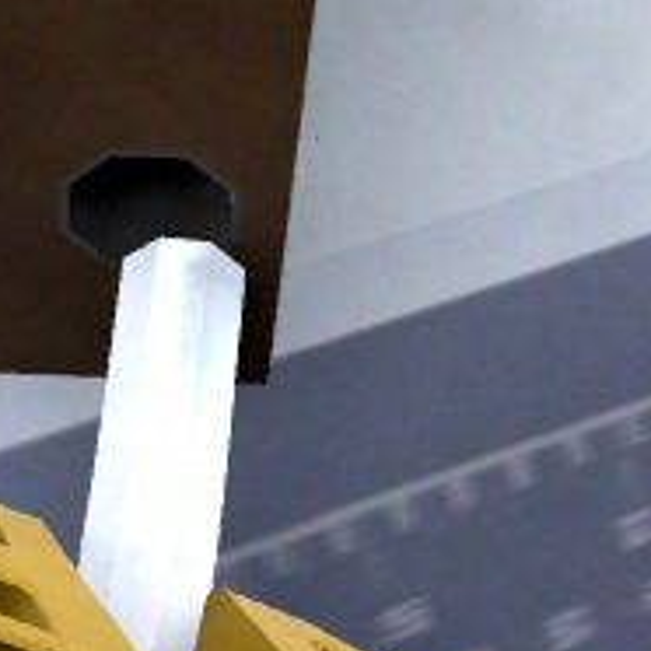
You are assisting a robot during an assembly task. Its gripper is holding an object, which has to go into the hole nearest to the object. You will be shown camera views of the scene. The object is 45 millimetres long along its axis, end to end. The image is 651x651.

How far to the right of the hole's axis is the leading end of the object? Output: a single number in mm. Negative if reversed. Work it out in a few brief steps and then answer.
Leading end at (184, 279), hole at (149, 212)
Gap along the axis ≈ 4.1 mm
Pushed straight in, it lands at (185, 232)
Its miss has a component of 36.2 px to the right
Scale that way ≈ 15.32 px/mm
Offset = 36.2 / 15.32 = 2.4 mm
Answer: 2.4
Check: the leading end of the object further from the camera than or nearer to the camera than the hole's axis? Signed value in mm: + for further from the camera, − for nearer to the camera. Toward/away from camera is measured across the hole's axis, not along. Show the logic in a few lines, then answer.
Leading end at (184, 279), hole at (149, 212)
Gap along the axis ≈ 4.1 mm
Pushed straight in, it lands at (185, 232)
Its miss has a component of 19.4 px further from the camera
Scale that way ≈ 10.19 px/mm
Offset = 19.4 / 10.19 = 1.9 mm
Answer: 1.9
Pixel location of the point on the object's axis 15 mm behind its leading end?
(152, 464)
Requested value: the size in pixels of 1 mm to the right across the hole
15.4
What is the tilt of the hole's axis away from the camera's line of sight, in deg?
48
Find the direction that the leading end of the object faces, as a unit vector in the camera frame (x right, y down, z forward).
[0.21, -0.78, 0.59]
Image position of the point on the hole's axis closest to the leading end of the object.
(147, 259)
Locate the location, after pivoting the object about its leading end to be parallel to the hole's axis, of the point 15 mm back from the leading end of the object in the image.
(179, 466)
